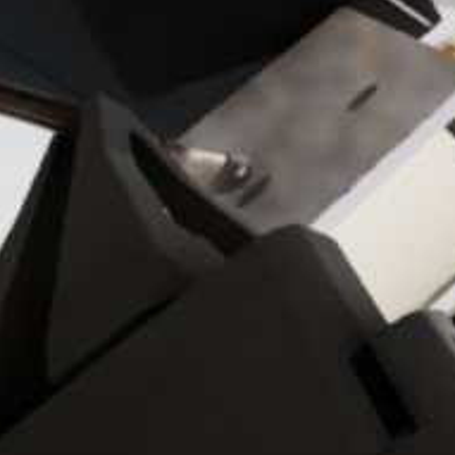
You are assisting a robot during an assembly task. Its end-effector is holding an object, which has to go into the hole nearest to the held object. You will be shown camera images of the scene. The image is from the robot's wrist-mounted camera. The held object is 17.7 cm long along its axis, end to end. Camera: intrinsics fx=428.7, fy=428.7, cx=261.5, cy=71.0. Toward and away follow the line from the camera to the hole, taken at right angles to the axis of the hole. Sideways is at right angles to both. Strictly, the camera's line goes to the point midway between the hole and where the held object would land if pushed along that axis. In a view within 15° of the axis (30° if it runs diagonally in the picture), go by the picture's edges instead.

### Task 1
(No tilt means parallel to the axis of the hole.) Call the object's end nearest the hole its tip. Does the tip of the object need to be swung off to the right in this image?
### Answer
No.
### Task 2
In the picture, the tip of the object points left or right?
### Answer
right
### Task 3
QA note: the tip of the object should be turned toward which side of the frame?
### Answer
Left
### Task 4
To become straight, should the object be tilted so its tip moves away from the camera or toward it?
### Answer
It should be tilted so its tip moves toward the camera.
